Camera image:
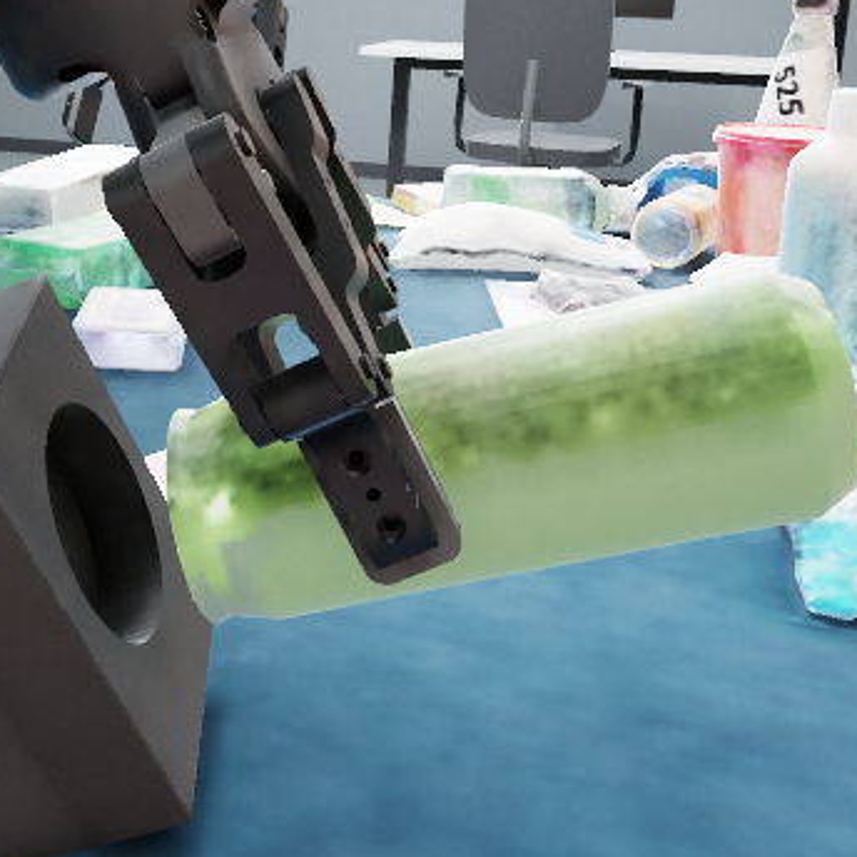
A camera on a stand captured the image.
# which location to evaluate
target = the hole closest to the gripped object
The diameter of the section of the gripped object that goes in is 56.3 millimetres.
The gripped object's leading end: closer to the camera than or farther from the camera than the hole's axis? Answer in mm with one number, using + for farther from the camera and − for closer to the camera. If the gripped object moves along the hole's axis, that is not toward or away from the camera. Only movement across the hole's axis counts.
+2
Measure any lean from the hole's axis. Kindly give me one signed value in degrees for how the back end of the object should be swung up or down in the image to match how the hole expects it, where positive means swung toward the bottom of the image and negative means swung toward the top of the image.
-6°
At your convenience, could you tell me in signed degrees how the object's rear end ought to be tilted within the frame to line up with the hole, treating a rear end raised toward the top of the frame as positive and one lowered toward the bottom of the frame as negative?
+6°
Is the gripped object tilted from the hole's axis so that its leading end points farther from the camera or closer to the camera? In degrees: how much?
Closer, 2°
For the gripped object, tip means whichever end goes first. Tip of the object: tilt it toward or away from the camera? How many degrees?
Away, 2°
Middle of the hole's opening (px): (108, 520)
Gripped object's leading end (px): (198, 516)
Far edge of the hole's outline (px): (148, 508)
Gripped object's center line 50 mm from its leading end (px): (398, 474)
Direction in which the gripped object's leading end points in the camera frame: [-0.96, 0.22, 0.17]
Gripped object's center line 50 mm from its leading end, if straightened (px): (391, 452)
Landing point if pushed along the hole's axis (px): (118, 542)
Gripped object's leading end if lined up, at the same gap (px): (188, 494)
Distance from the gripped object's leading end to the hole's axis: 6 mm
